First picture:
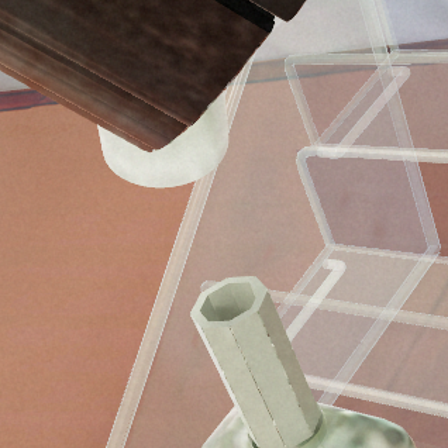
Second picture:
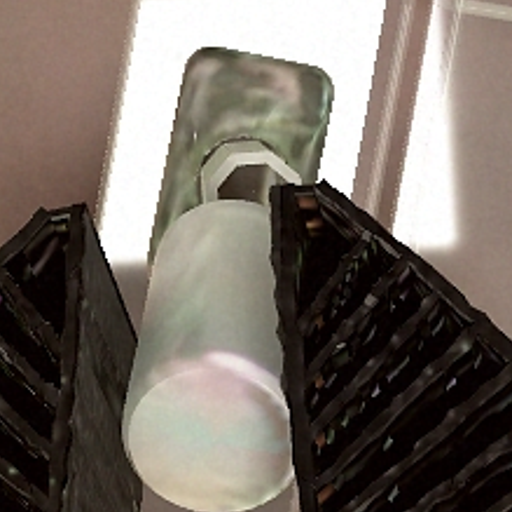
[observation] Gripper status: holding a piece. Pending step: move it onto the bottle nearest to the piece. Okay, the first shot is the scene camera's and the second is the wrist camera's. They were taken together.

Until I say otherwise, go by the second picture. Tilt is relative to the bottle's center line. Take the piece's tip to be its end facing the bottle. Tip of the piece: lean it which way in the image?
Left

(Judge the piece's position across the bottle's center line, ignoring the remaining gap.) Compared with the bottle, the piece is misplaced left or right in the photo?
Left

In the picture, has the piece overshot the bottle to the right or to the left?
It has overshot to the left.

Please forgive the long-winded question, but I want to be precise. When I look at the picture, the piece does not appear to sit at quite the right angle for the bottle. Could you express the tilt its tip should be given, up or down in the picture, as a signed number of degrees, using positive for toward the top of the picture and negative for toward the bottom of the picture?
-21°

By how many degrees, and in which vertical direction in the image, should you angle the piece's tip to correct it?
21° down

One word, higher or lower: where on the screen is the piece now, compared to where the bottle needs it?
lower
